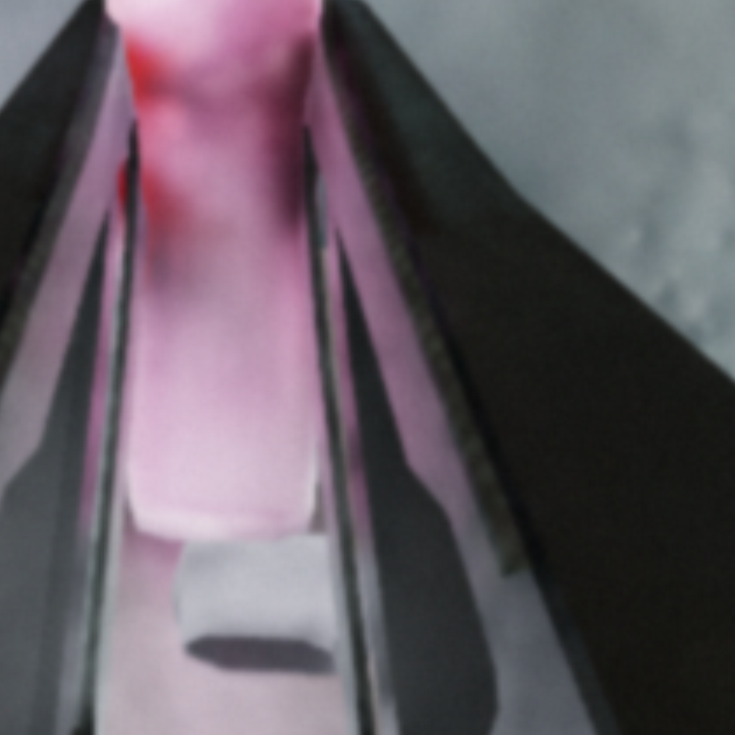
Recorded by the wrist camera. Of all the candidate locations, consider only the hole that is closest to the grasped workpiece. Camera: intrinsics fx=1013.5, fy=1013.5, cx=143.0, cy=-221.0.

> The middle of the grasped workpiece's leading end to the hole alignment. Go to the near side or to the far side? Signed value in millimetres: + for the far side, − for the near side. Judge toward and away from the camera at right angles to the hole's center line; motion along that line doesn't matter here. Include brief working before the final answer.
Leading end at (221, 496), hole at (273, 599)
Gap along the axis ≈ 5.4 mm
Pushed straight in, it lands at (219, 519)
Its miss has a component of 62.8 px to the far side
Scale that way ≈ 10.24 px/mm
Offset = 62.8 / 10.24 = 6.1 mm
Answer: -6.1
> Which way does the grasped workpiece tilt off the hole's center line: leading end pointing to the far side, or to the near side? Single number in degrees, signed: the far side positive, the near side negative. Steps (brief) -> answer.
If it were straight, the grasped workpiece would be seen about 25° from end-on
It's seen about 38° from end-on
Its back end leans 38 - 25 = 13° to the far side, so its leading end points to the near side
Answer: -13
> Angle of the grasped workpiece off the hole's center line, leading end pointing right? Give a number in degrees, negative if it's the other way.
6
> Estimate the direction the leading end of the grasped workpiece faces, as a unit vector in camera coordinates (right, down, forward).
[0.04, 0.96, 0.29]
